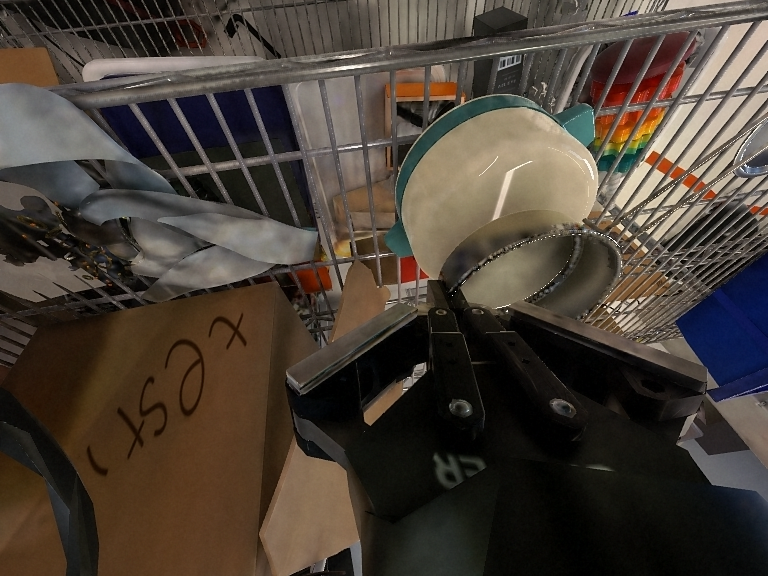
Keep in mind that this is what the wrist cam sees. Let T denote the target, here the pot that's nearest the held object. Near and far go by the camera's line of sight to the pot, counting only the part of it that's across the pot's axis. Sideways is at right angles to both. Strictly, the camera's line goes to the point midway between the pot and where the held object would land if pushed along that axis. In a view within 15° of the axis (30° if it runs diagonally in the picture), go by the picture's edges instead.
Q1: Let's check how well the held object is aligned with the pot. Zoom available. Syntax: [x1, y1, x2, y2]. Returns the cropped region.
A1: [370, 40, 760, 430]
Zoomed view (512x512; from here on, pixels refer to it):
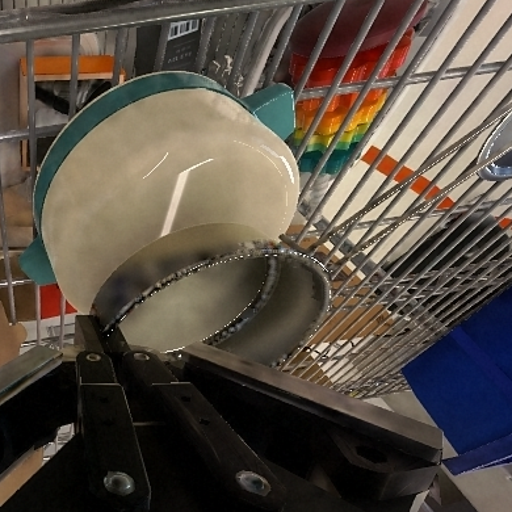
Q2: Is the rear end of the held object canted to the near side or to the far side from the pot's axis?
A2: Near side
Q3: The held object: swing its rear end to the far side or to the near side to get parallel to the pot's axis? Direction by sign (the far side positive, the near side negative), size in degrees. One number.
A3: +5
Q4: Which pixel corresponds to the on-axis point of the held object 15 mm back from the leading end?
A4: x=191, y=323
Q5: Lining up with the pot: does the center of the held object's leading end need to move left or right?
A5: Right
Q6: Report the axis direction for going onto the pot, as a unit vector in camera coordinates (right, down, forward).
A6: [-0.17, -0.78, 0.61]
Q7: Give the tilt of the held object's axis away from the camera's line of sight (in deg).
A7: 52°
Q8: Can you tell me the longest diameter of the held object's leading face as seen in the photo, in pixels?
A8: 198 px
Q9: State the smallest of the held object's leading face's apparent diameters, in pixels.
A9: 115 px
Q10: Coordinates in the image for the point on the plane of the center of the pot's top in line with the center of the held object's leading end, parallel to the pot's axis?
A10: x=161, y=271
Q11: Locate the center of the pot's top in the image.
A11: x=178, y=260
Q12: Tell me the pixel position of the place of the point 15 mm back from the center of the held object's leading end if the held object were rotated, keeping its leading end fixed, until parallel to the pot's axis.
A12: x=191, y=324
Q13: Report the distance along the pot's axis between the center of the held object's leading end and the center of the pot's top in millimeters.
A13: 19.9 mm
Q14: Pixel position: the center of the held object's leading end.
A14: x=177, y=300
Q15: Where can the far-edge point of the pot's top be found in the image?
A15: x=205, y=307
